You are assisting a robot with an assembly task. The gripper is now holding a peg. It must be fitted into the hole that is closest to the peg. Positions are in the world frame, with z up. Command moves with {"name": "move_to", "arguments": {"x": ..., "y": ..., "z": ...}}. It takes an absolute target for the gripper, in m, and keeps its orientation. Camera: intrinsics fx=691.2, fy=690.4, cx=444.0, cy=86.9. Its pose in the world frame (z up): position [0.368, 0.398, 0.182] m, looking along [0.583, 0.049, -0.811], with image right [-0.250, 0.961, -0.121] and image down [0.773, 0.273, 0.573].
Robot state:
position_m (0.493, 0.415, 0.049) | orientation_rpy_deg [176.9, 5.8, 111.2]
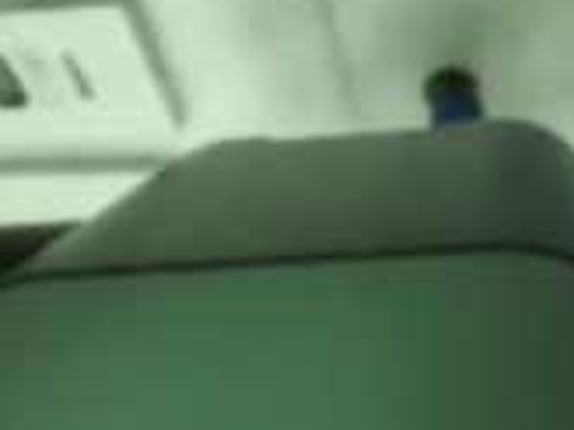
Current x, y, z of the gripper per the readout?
(0.493, 0.415, 0.049)
